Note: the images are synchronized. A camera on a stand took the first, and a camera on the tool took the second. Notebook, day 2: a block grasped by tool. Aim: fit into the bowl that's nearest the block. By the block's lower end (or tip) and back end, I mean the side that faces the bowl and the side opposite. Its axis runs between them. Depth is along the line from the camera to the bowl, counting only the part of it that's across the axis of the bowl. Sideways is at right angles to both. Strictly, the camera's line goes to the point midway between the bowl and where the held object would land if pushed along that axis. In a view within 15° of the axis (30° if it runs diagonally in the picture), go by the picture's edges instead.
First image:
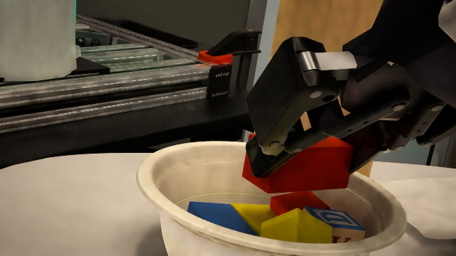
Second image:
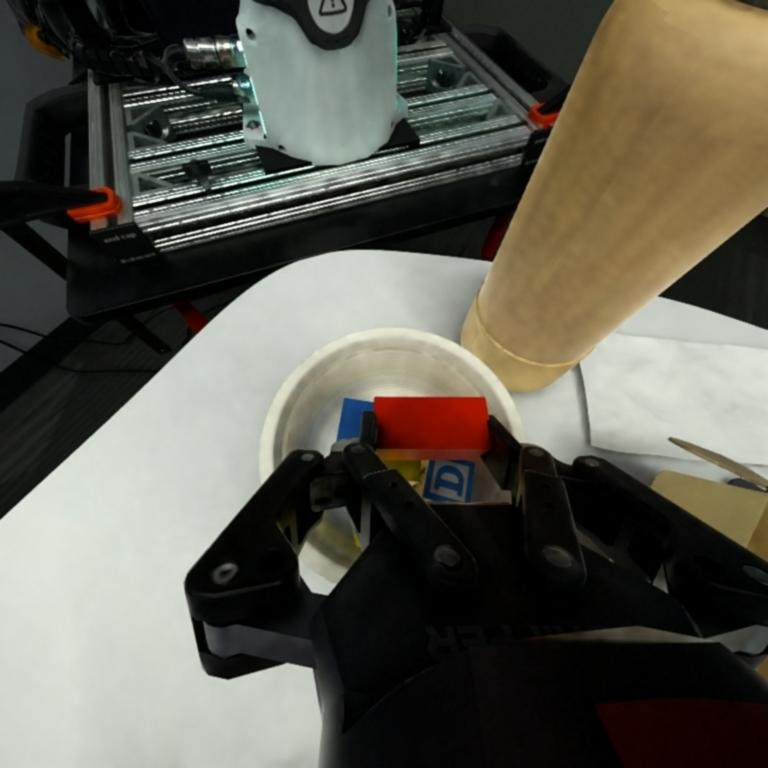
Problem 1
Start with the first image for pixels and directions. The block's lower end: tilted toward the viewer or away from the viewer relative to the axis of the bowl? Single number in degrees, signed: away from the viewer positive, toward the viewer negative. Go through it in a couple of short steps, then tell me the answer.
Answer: Lower end at (295, 182)
10 mm back along its center line: (298, 167)
If it were straight, that would be at (298, 167)
The difference has a component of 0.2 px away from the viewer
At about 0.55 px/mm, that's 0.2 / 0.55 = 0.4 mm
Its back end leans asin(0.4 / 10) = 2° that way, so its lower end points toward the viewer
Final answer: -2

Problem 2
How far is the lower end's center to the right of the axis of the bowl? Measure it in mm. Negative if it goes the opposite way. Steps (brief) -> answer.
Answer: Lower end at (295, 182), bowl at (272, 186)
Gap along the axis ≈ 1.0 mm
Pushed straight in, it lands at (294, 184)
Its miss has a component of 21.6 px to the right
Scale that way ≈ 1.71 px/mm
Offset = 21.6 / 1.71 = 12.6 mm
Final answer: +12.6

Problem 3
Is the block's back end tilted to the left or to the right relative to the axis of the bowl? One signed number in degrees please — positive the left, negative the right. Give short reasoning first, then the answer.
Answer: Lower end at (295, 182)
10 mm back along its center line: (298, 167)
If it were straight, that would be at (298, 167)
The difference has a component of 0.1 px to the left
At about 1.71 px/mm, that's 0.1 / 1.71 = 0.1 mm
Its back end leans asin(0.1 / 10) = 1° that way, so its lower end points to the right
Final answer: +1

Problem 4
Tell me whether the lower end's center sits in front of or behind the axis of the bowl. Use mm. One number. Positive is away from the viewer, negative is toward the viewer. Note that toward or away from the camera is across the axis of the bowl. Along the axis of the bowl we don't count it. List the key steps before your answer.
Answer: The first image: lower end at (295, 182), bowl at (272, 186)
The second image: lower end at (424, 436), bowl at (394, 438)
Let g be the gap along the axis, d the offset away from the first image's camera, and s the offset to the right in the first image
s ≈ 12.6 mm
In the first image it looks 4.9 mm out along the axis: 0.93 g + 0.35 d - 0.01 s = 4.9
In the second image it looks 4.9 mm out along the axis: 0.25 g + 0.87 d - 0.42 s = 4.9
Solving: g = 1.1 mm, d = 11.4 mm
Final answer: +11.4
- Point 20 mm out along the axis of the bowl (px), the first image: (278, 154)
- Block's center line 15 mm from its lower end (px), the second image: (428, 428)
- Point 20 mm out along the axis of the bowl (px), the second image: (397, 429)
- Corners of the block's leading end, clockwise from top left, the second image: (373, 413), (471, 414), (477, 460), (373, 460)
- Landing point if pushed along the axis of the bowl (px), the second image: (423, 436)

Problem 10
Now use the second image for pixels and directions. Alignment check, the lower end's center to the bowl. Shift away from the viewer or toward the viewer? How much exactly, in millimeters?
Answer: 7.4 mm toward

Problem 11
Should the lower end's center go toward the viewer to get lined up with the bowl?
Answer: Yes

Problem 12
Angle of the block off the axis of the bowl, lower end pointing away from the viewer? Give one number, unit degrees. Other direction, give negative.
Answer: -2

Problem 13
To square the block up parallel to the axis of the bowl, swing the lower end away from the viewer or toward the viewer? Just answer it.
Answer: Away

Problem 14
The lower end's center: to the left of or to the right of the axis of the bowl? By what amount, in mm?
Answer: 15.3 mm right

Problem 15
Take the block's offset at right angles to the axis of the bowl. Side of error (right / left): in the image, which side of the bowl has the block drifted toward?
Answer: Right
